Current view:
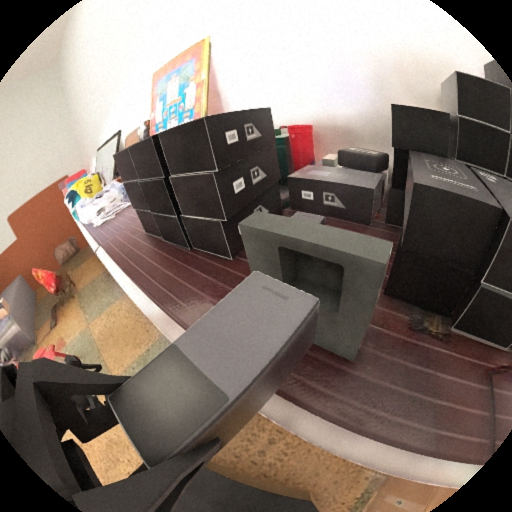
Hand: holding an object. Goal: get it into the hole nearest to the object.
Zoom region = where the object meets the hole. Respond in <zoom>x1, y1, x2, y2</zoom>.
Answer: <zoom>120, 202, 430, 512</zoom>
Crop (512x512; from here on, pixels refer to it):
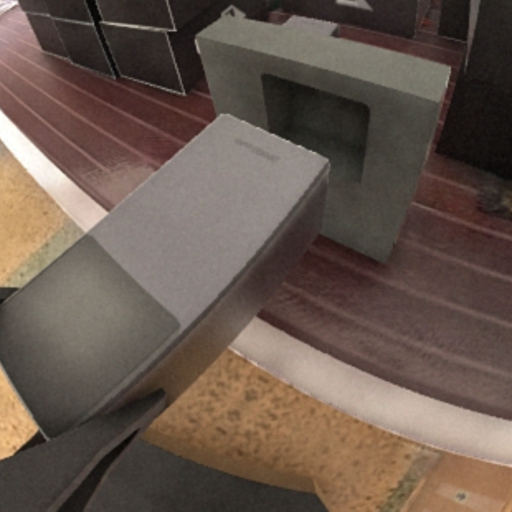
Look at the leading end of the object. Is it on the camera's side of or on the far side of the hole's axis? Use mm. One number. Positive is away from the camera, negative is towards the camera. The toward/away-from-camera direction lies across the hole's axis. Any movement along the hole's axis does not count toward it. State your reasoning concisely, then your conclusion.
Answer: Leading end at (276, 171), hole at (313, 131)
Gap along the axis ≈ 25.2 mm
Pushed straight in, it lands at (306, 135)
Its miss has a component of 7.1 px away from the camera
Scale that way ≈ 1.3 px/mm
Offset = 7.1 / 1.3 = 5.5 mm
Answer: 5.5
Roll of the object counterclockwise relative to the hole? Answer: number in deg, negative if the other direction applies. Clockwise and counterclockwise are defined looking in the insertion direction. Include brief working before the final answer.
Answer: Across its leading end, its midline runs from (232, 149) to (327, 196)
Matched to the hole, that would run from (232, 150) to (327, 195)
So it's rolled about 2° clockwise
Answer: -2
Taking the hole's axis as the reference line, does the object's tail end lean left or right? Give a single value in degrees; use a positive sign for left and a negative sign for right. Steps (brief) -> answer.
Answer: Leading end at (276, 171)
50 mm back along its center line: (198, 257)
If it were straight, that would be at (200, 259)
The difference has a component of 2.7 px left
At about 2.66 px/mm, that's 2.7 / 2.66 = 1.0 mm
Its tail end leans asin(1.0 / 50) = 1° that way, so its leading end points right
Answer: 1
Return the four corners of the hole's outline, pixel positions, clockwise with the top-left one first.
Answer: (259, 71), (370, 105), (360, 186), (271, 148)
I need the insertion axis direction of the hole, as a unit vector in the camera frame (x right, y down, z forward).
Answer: [0.63, -0.56, 0.54]
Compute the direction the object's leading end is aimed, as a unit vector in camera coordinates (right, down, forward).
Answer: [0.64, -0.54, 0.55]
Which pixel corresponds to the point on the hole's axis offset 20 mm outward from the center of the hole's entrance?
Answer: (290, 160)
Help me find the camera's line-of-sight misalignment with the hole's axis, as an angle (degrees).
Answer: 52°
